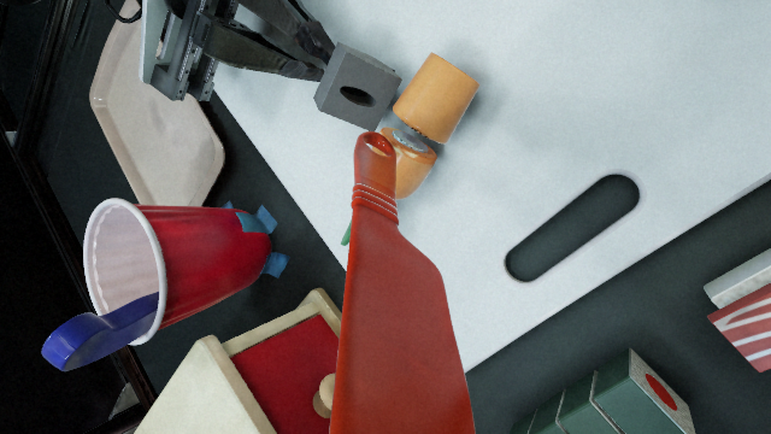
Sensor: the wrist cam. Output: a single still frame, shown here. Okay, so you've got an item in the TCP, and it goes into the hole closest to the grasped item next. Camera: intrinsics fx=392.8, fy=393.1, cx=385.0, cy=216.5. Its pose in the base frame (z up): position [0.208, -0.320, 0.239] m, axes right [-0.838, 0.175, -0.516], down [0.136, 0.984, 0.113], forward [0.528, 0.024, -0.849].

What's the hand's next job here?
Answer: Swing the item's rear end 14 degrees to the right and 3 degrees toward the bottom of the picture, pivoting on its leading end. Move the item 0.7 mm to the left and 10.8 mm toward the top of the picture. Then guide it straight in.

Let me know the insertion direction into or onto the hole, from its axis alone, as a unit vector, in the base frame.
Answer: [0.57, -0.61, -0.55]

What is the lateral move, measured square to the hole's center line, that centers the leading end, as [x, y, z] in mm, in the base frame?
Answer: [-4.2, -8.6, 5.1]

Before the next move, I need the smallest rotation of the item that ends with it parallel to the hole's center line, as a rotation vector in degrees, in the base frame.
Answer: [-8, -11, 4]
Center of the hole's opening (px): [358, 96]
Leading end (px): [375, 137]
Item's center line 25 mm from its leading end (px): [376, 158]
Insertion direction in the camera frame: [-0.30, -0.58, 0.76]
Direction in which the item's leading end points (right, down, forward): [-0.05, -0.57, 0.82]
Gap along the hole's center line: 33.4 mm
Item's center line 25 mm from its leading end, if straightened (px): [389, 159]
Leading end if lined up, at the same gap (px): [373, 119]
